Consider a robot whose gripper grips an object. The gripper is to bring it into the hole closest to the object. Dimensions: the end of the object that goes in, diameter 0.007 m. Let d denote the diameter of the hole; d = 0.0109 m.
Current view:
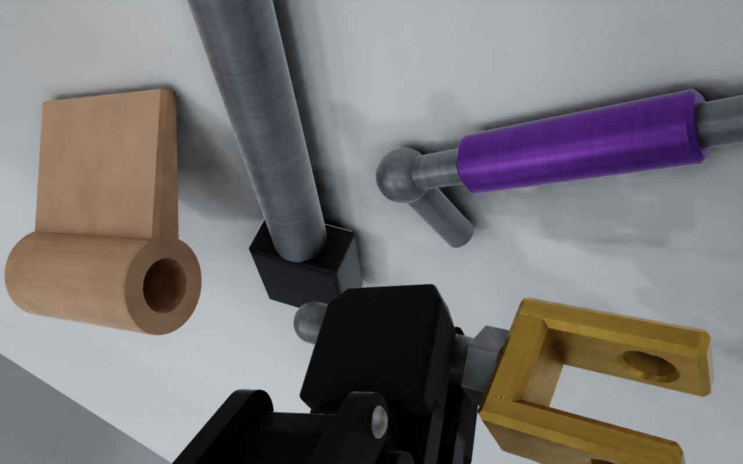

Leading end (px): (298, 318)
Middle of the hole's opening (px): (165, 285)
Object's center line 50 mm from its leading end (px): (591, 392)
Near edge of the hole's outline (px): (143, 282)
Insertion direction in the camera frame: [-0.85, -0.04, 0.53]
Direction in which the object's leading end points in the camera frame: [-0.82, -0.12, 0.57]
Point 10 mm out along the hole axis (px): (201, 289)
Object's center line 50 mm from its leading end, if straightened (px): (599, 358)
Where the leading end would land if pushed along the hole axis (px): (161, 300)
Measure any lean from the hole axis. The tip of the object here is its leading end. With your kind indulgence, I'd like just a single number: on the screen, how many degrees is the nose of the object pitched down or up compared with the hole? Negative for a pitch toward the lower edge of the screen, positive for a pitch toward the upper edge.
+5°
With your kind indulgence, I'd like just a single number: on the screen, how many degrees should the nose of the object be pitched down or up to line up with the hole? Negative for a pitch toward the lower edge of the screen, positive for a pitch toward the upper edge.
-5°
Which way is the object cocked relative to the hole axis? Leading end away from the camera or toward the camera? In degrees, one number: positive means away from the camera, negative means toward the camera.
2
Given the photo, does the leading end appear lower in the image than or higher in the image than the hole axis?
Lower
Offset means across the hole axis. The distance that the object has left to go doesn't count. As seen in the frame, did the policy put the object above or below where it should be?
Below
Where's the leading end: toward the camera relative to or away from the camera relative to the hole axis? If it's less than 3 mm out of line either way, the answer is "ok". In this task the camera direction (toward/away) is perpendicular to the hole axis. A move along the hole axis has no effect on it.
ok
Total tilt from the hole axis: 6 deg
